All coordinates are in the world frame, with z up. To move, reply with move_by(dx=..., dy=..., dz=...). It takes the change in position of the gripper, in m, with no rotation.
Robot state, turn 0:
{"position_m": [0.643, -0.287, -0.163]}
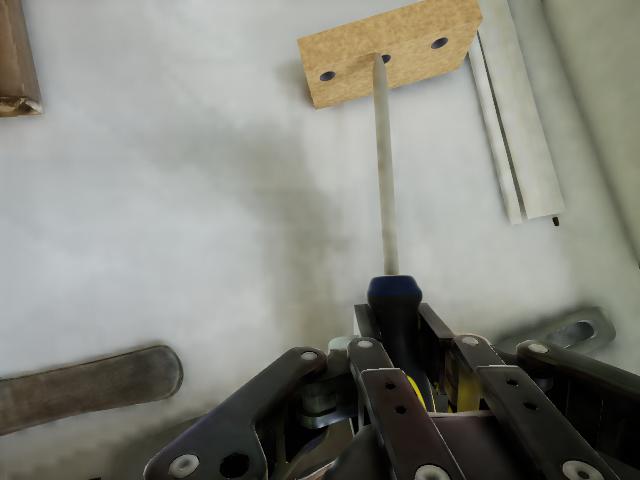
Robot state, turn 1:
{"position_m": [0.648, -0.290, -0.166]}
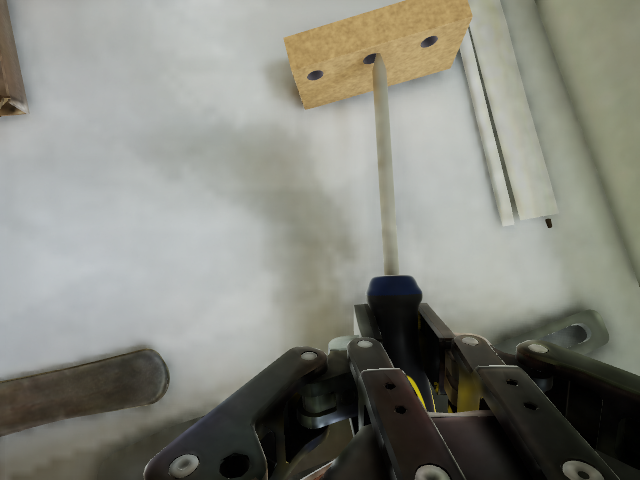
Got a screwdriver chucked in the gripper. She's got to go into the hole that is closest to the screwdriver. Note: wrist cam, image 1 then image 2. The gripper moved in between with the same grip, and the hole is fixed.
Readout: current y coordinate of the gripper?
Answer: -0.290
